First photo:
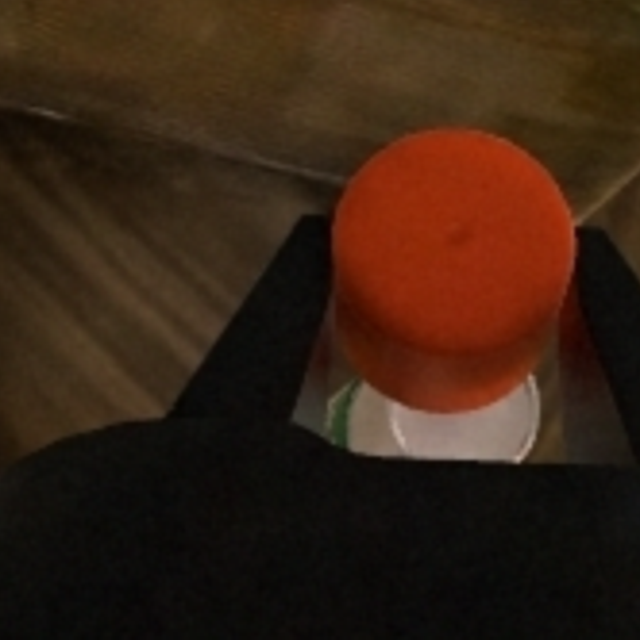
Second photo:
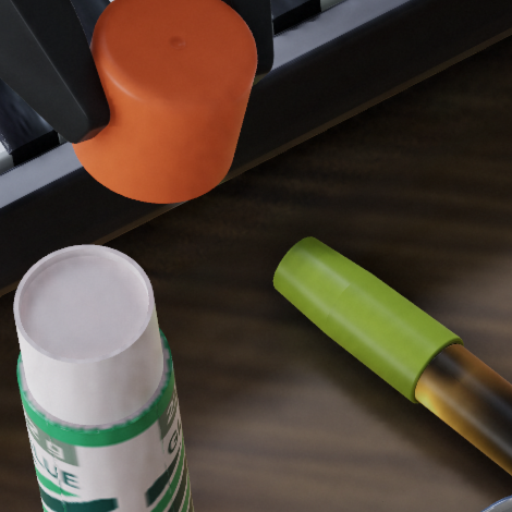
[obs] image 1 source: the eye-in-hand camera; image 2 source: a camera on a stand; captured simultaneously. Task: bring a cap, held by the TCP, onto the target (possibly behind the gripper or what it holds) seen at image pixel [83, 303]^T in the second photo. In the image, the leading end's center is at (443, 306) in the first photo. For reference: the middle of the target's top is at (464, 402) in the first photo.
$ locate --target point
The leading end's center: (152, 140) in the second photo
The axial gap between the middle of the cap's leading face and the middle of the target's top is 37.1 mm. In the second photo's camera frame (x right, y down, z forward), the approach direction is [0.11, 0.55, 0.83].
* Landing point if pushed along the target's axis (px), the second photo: (170, 270)
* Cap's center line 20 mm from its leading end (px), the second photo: (173, 56)
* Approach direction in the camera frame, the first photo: [-0.30, 0.40, 0.86]

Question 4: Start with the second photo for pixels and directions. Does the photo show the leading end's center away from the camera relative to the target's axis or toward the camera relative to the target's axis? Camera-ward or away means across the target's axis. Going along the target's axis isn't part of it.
Away

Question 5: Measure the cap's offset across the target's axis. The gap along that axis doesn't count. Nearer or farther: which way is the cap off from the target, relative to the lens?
Farther
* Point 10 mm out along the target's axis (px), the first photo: (487, 386)
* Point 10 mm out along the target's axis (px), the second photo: (77, 269)
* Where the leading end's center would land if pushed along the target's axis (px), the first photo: (362, 378)

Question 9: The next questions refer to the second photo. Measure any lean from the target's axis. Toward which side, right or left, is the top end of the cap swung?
right

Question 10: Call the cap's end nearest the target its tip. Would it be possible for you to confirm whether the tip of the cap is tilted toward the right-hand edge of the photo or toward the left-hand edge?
It is tilted toward the left-hand edge.
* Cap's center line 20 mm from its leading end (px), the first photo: (453, 245)

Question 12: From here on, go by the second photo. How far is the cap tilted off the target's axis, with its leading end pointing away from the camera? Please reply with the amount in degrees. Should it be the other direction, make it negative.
-4

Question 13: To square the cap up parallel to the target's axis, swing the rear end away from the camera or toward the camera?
Toward
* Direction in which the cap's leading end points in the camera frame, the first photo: [-0.05, 0.46, 0.89]

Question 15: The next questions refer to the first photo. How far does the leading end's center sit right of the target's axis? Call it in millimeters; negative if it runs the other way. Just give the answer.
-15.0

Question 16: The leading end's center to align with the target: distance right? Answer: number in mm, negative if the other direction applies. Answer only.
+15.0

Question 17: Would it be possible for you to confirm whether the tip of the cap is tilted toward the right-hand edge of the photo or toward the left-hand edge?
It is tilted toward the right-hand edge.

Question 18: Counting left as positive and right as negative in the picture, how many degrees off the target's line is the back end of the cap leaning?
15°
